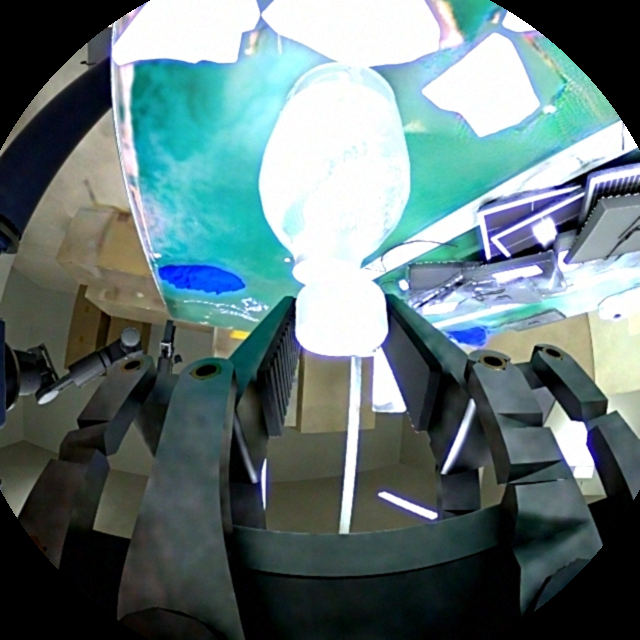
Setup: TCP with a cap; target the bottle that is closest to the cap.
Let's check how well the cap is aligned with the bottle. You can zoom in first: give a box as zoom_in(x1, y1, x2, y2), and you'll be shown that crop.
zoom_in(250, 220, 410, 380)
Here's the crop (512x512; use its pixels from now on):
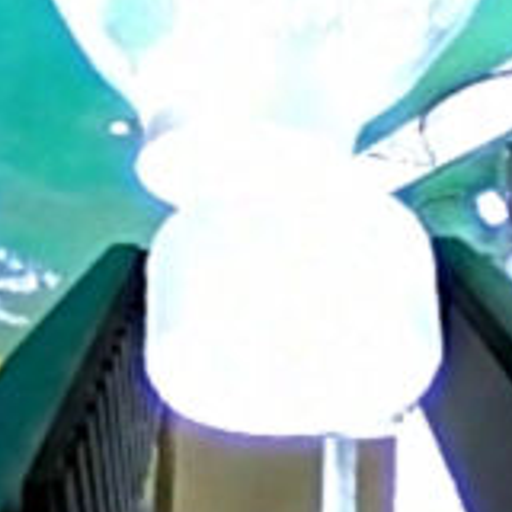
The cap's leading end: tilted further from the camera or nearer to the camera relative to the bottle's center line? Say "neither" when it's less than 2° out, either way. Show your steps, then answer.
If it were straight, the cap would be seen about 70° from end-on
It's seen about 57° from end-on
Its back end leans 70 - 57 = 13° nearer to the camera, so its leading end points further from the camera
So: Further
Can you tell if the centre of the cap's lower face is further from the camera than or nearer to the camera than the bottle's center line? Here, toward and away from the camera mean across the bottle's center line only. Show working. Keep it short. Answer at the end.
Leading end at (289, 261), bottle at (245, 175)
Gap along the axis ≈ 14.7 mm
Pushed straight on, it lands at (292, 158)
Its miss has a component of 19.1 px nearer to the camera
Scale that way ≈ 3.21 px/mm
Offset = 19.1 / 3.21 = 6.0 mm
So: Nearer
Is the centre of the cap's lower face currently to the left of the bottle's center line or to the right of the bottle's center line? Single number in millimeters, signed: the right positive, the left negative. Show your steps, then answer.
Leading end at (289, 261), bottle at (245, 175)
Gap along the axis ≈ 14.7 mm
Pushed straight on, it lands at (292, 158)
Its miss has a component of 46.1 px to the right
Scale that way ≈ 7.3 px/mm
Offset = 46.1 / 7.3 = 6.3 mm
So: +6.3
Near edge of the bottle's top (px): (244, 123)
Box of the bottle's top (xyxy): [138, 123, 351, 216]
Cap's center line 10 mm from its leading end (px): (292, 331)
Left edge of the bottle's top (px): (138, 172)
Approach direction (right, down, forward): [0.05, -0.96, 0.26]
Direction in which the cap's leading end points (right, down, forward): [0.00, -0.88, 0.48]
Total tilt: 14°
